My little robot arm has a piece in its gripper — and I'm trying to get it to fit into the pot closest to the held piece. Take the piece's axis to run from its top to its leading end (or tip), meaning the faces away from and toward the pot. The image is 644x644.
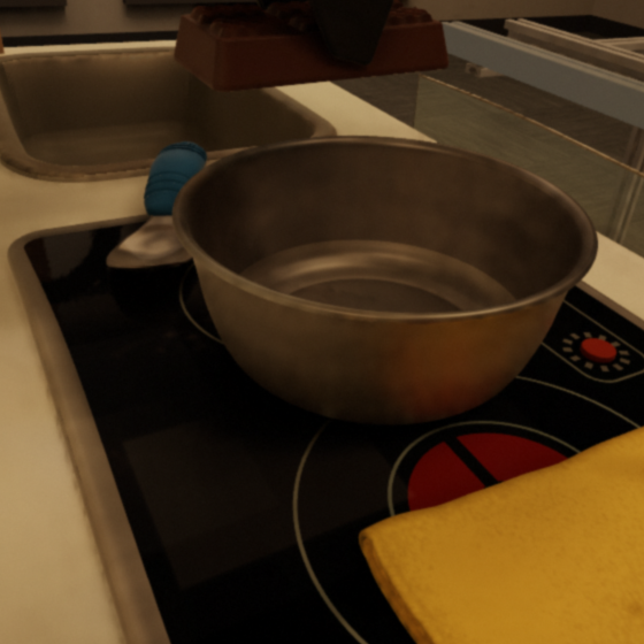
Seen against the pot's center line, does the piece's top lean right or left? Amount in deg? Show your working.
Leading end at (314, 63)
10 mm back along its center line: (315, 25)
If it were straight, that would be at (315, 25)
The difference has a component of 0.6 px left
At about 3.68 px/mm, that's 0.6 / 3.68 = 0.2 mm
Its top leans asin(0.2 / 10) = 1° that way, so its leading end points right
Answer: Left, 1°
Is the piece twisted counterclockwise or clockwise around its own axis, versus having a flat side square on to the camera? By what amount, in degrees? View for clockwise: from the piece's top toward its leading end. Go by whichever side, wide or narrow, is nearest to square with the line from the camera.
Counterclockwise, 28°
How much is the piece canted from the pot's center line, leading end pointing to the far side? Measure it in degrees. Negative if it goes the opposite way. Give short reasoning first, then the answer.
Leading end at (314, 63)
10 mm back along its center line: (315, 25)
If it were straight, that would be at (315, 25)
The difference has a component of 0.1 px to the near side
At about 0.75 px/mm, that's 0.1 / 0.75 = 0.1 mm
Its top leans asin(0.1 / 10) = 1° that way, so its leading end points to the far side
Answer: +1
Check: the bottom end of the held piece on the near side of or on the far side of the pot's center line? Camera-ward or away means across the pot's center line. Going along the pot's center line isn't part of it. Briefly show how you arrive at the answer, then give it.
Leading end at (314, 63), pot at (385, 204)
Gap along the axis ≈ 33.2 mm
Pushed straight in, it lands at (309, 176)
Its miss has a component of 21.9 px to the far side
Scale that way ≈ 1.32 px/mm
Offset = 21.9 / 1.32 = 16.6 mm
Answer: Far side
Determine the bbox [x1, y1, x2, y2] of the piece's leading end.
[171, 41, 452, 93]
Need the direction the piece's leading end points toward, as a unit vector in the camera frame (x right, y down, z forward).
[-0.05, 0.81, 0.58]
